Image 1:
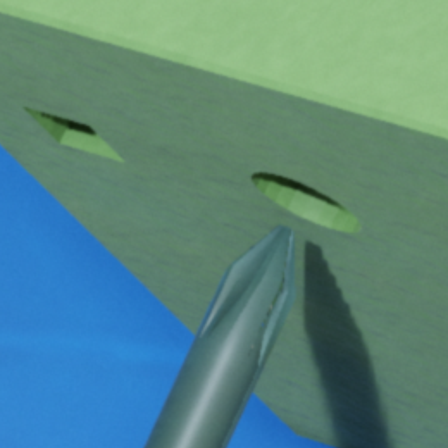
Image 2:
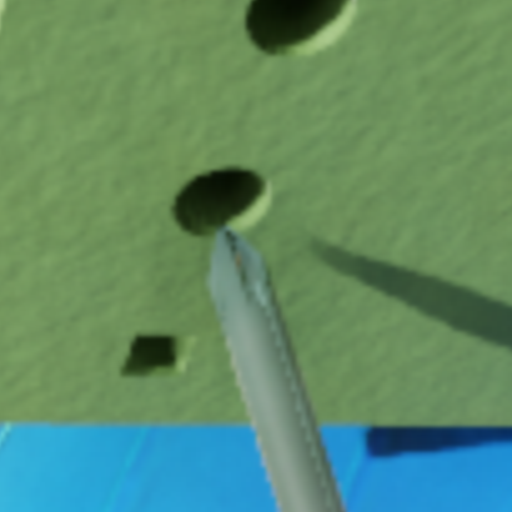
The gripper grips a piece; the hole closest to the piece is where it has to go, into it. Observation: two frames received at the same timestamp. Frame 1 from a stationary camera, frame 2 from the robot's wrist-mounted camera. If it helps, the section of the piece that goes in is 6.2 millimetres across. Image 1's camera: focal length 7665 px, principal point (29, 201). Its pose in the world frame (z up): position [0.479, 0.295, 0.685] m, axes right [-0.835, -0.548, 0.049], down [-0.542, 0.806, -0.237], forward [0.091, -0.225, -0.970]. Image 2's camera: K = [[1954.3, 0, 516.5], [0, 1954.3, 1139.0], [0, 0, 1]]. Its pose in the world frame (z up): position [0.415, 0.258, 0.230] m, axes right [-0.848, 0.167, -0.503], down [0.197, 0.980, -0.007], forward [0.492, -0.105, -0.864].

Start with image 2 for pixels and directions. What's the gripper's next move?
It's lined up and straight, so guide it straight in.
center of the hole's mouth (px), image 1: (306, 202)
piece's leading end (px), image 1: (286, 228)
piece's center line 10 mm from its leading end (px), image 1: (236, 336)
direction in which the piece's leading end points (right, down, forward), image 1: [0.41, -0.88, 0.23]
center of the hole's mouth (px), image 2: (222, 203)
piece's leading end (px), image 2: (224, 229)
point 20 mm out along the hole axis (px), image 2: (273, 381)
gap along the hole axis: 2.7 mm
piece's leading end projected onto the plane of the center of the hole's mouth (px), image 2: (217, 205)
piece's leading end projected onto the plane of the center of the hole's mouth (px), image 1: (300, 199)

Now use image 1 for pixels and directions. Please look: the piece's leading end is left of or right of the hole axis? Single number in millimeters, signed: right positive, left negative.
-0.6
